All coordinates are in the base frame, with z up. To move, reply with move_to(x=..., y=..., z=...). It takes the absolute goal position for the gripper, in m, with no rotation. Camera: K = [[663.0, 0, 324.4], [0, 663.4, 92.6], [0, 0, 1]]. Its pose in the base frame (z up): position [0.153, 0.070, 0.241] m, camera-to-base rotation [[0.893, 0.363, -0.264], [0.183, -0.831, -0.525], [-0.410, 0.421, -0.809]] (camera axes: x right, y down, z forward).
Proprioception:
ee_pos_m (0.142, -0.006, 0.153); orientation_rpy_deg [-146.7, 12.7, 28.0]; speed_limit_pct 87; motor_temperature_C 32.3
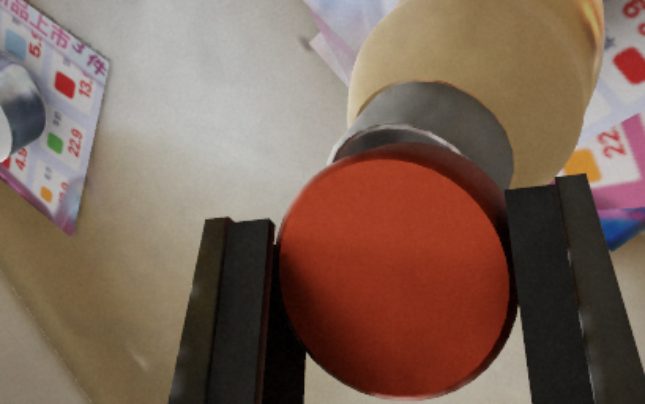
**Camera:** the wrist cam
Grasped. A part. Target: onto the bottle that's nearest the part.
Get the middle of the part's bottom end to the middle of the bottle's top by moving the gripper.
move_to(x=0.137, y=-0.005, z=0.142)
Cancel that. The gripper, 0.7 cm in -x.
move_to(x=0.135, y=-0.006, z=0.153)
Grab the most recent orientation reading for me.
[-146.7, 12.7, 28.0]
